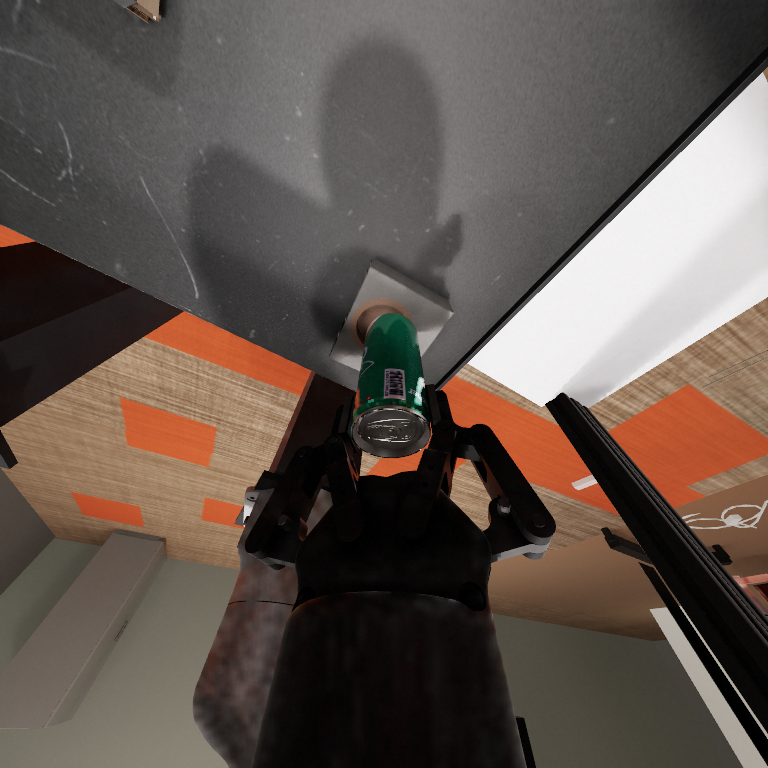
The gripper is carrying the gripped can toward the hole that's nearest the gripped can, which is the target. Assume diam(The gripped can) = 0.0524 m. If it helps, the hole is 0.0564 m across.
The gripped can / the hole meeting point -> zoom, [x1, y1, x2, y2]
[270, 250, 490, 470]
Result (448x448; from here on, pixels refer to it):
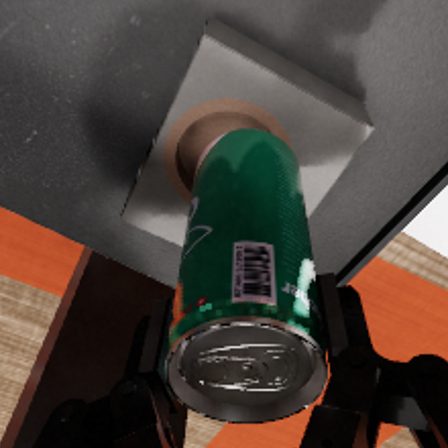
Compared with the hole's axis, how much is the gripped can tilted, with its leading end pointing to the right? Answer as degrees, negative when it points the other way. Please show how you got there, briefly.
Leading end at (247, 170)
50 mm back along its center line: (247, 227)
If it were straight, that would be at (246, 224)
The difference has a component of 0.5 px to the right
At about 2.29 px/mm, that's 0.5 / 2.29 = 0.2 mm
Its rear end leans asin(0.2 / 50) = 0° that way
=> 0
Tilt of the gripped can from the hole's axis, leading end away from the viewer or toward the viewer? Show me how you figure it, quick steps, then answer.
If it were straight, the gripped can would be seen about 28° from end-on
It's seen about 29° from end-on
Its rear end leans 29 - 28 = 1° away from the viewer, so its leading end points toward the viewer
=> toward
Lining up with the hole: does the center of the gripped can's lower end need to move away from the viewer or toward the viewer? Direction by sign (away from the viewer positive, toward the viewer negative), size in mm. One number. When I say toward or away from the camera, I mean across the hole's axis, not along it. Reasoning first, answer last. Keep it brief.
Leading end at (247, 170), hole at (227, 162)
Gap along the axis ≈ 14.8 mm
Pushed straight in, it lands at (247, 156)
Its miss has a component of 6.4 px toward the viewer
Scale that way ≈ 1.71 px/mm
Offset = 6.4 / 1.71 = 3.7 mm
=> +3.7
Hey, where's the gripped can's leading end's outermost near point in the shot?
(250, 126)
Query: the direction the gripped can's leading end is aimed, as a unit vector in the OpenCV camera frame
[0.03, -0.65, 0.76]
